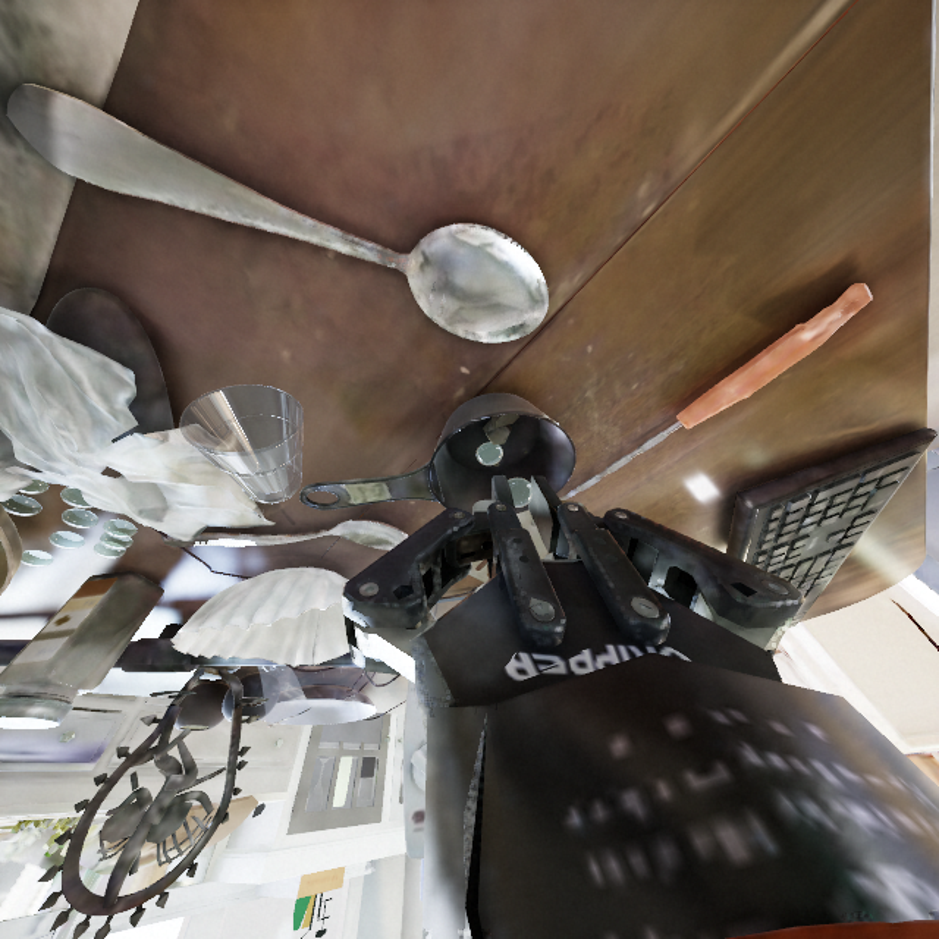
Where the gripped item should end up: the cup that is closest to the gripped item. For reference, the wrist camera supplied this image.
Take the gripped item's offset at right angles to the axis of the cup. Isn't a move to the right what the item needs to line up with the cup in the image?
No
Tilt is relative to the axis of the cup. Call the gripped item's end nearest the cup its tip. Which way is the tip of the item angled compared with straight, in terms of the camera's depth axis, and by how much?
Away from the camera, 14°
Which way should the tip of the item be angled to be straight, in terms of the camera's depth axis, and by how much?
Toward the camera, 14°
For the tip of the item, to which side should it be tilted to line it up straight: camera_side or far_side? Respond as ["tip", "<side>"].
["tip", "camera_side"]
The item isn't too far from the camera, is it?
Yes, it is.
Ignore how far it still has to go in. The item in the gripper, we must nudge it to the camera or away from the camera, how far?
To the camera, 5.0 mm.
